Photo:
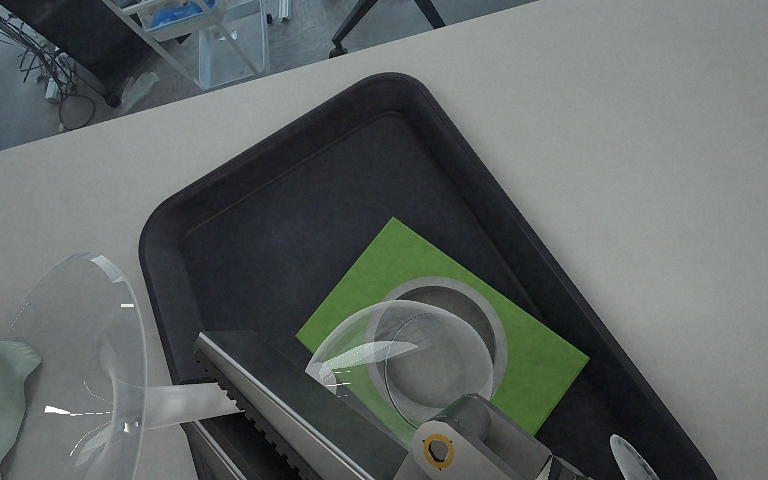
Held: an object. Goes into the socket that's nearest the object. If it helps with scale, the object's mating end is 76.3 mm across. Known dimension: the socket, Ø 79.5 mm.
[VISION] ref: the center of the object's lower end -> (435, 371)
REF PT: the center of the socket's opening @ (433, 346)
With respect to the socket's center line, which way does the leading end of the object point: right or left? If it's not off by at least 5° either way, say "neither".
Right
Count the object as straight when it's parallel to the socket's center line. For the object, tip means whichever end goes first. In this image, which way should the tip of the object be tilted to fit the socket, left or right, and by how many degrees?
Left, 18 degrees
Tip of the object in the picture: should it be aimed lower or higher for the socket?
lower
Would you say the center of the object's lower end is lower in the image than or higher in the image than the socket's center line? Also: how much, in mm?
Lower, 15 mm
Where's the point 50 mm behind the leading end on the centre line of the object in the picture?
(395, 376)
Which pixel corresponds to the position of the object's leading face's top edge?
(432, 312)
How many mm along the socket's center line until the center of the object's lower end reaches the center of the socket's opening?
Can't tell exactly from nearly end-on: about 0 to 15 mm. A side view would settle it.
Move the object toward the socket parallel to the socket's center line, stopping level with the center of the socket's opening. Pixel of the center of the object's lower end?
(437, 370)
